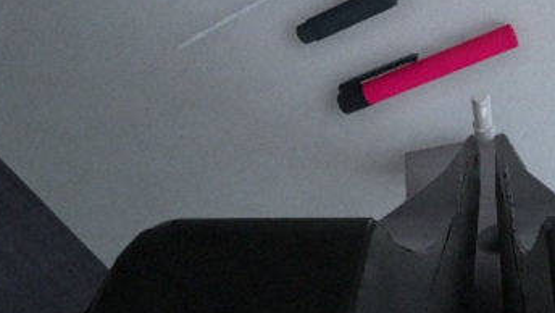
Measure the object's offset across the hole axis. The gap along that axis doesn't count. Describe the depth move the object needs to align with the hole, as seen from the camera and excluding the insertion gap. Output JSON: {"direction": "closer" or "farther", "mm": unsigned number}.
{"direction": "closer", "mm": 8.1}
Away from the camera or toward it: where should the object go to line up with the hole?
Toward it
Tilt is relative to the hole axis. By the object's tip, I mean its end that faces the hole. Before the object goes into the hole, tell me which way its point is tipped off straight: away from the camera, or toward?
Away
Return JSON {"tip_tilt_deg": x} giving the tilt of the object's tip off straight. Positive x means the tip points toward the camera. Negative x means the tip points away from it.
{"tip_tilt_deg": -26}
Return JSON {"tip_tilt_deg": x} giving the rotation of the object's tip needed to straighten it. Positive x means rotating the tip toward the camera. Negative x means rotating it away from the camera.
{"tip_tilt_deg": 26}
